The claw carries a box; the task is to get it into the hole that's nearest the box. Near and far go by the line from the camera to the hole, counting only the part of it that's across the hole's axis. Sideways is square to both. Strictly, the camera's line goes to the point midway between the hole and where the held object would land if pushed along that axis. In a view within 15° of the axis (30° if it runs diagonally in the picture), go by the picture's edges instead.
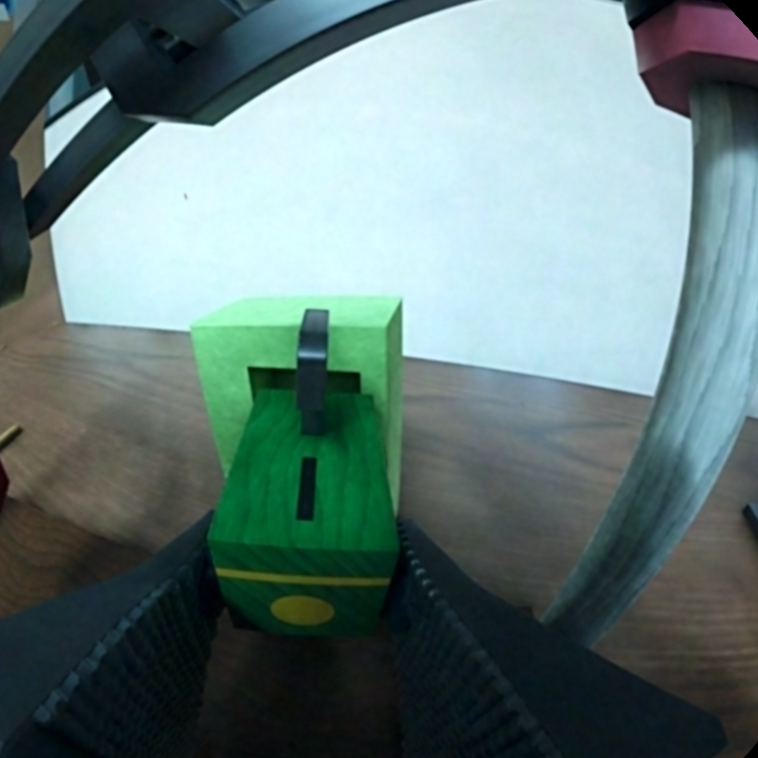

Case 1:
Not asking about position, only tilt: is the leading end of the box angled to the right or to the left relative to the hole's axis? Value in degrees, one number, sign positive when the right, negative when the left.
-15
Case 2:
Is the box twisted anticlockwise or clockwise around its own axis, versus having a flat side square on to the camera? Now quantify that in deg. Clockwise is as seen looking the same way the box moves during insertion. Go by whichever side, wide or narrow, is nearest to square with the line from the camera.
2 degrees anticlockwise
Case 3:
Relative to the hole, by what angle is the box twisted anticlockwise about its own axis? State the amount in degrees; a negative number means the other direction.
-7
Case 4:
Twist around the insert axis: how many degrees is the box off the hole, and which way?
7°, clockwise
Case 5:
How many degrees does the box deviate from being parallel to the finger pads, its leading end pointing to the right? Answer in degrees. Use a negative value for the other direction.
0
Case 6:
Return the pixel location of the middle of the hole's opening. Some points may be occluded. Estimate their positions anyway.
(306, 424)
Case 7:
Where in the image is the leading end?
(313, 441)
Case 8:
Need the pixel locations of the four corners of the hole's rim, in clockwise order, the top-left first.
(246, 366), (360, 372), (363, 478), (264, 464)
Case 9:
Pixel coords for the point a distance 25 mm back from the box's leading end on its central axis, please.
(309, 498)
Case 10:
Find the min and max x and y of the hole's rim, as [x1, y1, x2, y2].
[246, 366, 363, 478]
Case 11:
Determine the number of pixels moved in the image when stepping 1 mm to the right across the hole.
3.1
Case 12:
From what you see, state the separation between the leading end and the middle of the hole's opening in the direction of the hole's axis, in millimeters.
7
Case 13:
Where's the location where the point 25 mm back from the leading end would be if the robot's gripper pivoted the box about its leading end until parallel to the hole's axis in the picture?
(281, 494)
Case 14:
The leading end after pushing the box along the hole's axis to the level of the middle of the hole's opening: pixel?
(321, 428)
